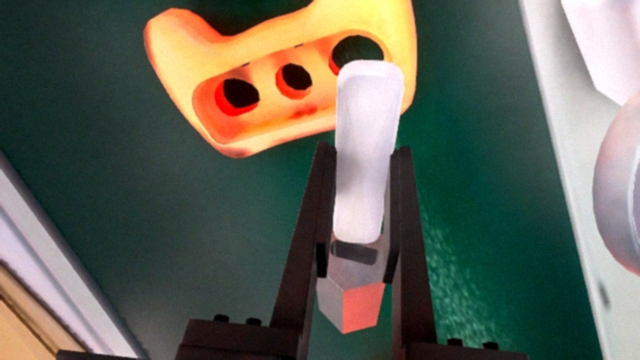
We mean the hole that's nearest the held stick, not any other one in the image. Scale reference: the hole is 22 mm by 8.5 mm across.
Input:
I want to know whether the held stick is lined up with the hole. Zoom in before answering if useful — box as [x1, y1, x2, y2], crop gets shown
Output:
[200, 90, 430, 320]
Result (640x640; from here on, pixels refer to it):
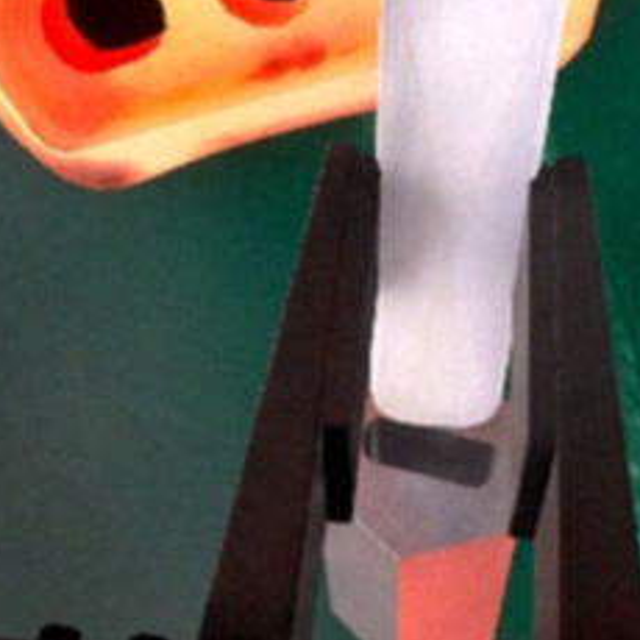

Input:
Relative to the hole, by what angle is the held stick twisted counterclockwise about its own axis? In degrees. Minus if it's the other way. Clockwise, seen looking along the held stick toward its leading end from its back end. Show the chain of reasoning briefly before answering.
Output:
Across its leading end, its midline runs from (387, 410) to (479, 417)
Matched to the hole, that would run from (389, 403) to (478, 424)
So it's rolled about 11° counterclockwise
So: 11

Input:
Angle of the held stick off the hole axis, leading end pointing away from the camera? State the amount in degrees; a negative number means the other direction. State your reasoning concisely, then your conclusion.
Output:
If it were straight, the held stick would be seen about 28° from end-on
It's seen about 35° from end-on
Its back end leans 35 - 28 = 7° away from the camera, so its leading end points towards the camera
So: -7

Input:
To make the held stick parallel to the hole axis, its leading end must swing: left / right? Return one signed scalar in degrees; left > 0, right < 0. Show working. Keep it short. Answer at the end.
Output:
Leading end at (433, 413)
50 mm back along its center line: (454, 188)
If it were straight, that would be at (445, 225)
The difference has a component of 7.5 px right
At about 7.89 px/mm, that's 7.5 / 7.89 = 1.0 mm
Its back end leans asin(1.0 / 50) = 1° that way, so its leading end points left
So: -1

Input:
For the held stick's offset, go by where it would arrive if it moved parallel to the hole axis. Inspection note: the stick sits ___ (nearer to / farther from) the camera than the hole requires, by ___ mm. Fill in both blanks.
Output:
Farther from, 2.6 mm

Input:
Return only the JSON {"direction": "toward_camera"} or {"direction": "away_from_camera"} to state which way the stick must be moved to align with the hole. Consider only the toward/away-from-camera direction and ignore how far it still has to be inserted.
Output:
{"direction": "toward_camera"}

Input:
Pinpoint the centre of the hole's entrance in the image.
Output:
(428, 452)

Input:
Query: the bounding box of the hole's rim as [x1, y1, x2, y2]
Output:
[363, 417, 495, 487]

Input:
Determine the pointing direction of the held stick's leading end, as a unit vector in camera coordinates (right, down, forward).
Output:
[0.01, 0.69, 0.73]

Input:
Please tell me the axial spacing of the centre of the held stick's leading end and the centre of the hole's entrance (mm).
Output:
8.6 mm

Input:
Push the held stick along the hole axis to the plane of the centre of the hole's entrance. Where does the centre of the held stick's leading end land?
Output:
(432, 438)
